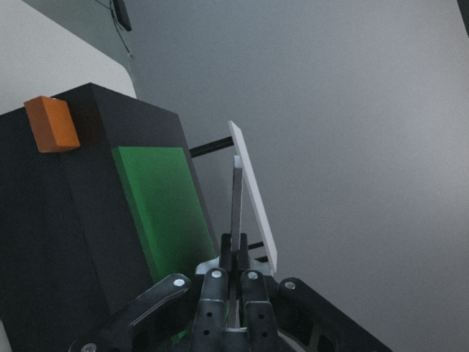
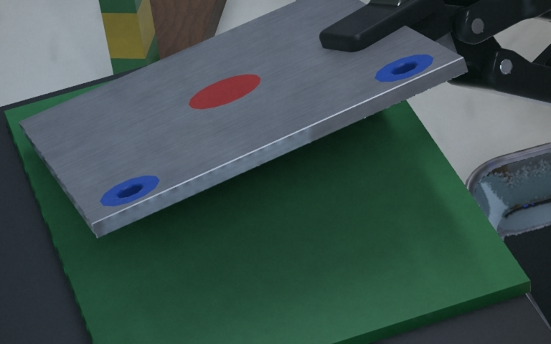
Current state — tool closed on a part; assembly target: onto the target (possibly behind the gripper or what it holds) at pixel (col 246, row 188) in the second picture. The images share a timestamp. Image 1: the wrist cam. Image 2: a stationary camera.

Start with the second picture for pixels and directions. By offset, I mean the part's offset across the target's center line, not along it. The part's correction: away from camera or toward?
Toward the camera.

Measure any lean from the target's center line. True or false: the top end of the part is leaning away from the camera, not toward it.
True

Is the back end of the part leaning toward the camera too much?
No

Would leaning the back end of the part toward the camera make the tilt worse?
No

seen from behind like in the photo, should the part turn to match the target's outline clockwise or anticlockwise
clockwise

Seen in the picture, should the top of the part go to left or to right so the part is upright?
right

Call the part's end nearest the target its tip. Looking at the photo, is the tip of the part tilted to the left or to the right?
To the right.

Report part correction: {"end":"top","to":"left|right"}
{"end":"top","to":"right"}

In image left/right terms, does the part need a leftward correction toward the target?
No
